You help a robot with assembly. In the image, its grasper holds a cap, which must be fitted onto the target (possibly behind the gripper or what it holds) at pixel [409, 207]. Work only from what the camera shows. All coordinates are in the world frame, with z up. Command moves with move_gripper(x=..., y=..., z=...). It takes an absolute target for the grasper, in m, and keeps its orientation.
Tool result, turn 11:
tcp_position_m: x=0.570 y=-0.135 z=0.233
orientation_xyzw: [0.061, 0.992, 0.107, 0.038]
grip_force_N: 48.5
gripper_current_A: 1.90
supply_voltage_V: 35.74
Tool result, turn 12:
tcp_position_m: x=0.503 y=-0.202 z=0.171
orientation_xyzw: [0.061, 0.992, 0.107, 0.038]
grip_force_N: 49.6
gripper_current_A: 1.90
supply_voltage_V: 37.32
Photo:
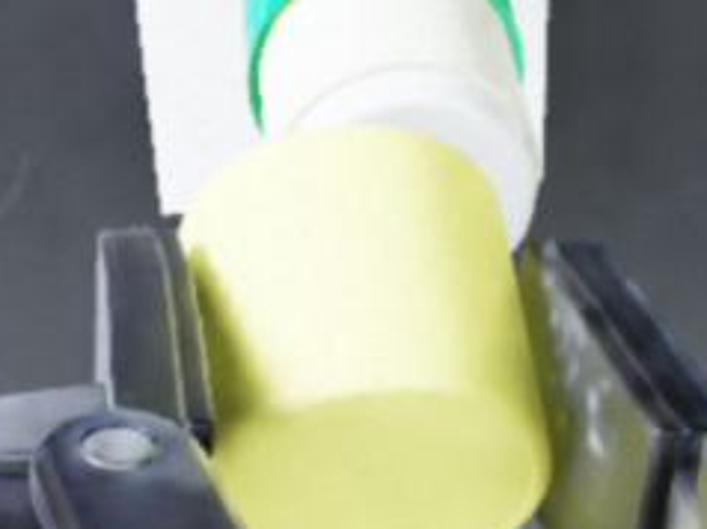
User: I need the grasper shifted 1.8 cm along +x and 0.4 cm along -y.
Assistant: move_gripper(x=0.521, y=-0.206, z=0.171)
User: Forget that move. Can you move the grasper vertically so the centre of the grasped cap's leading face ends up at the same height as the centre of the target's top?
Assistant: move_gripper(x=0.503, y=-0.202, z=0.163)
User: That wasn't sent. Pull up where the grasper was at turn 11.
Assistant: x=0.570 y=-0.135 z=0.233
